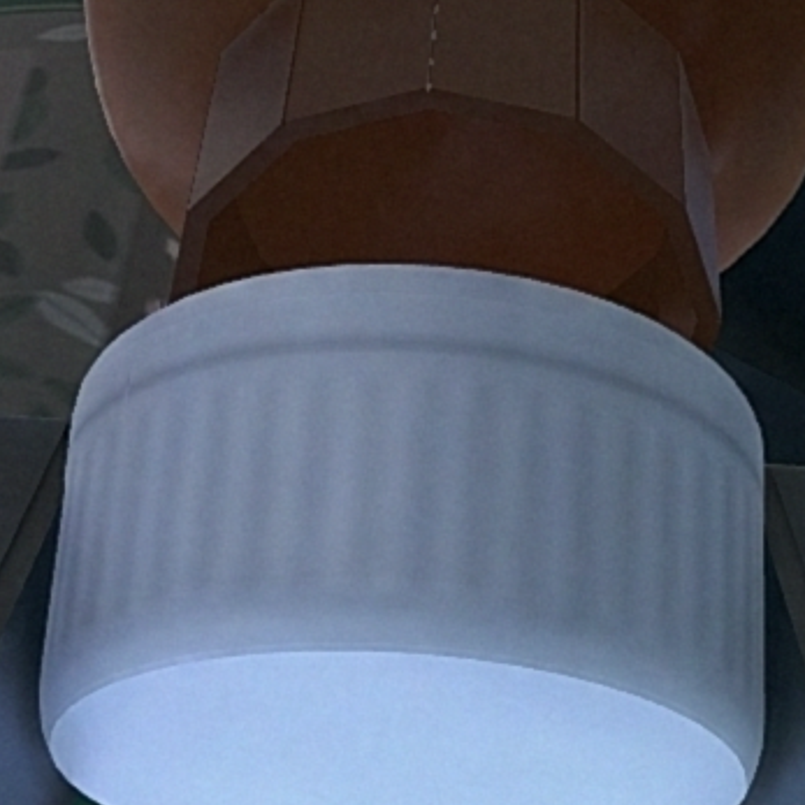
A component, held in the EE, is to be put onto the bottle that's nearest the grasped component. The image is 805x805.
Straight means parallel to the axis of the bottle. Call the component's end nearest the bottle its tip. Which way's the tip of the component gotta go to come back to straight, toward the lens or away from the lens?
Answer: Away
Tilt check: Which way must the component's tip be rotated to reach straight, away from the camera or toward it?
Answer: The tip must be rotated 24° away from the camera.
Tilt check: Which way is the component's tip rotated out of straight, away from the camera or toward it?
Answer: The tip is rotated 24° toward the camera.
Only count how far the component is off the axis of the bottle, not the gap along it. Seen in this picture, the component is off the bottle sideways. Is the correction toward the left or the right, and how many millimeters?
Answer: Toward the right, 0.8 mm
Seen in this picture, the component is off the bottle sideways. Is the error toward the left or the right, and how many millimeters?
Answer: Toward the left, 0.8 mm
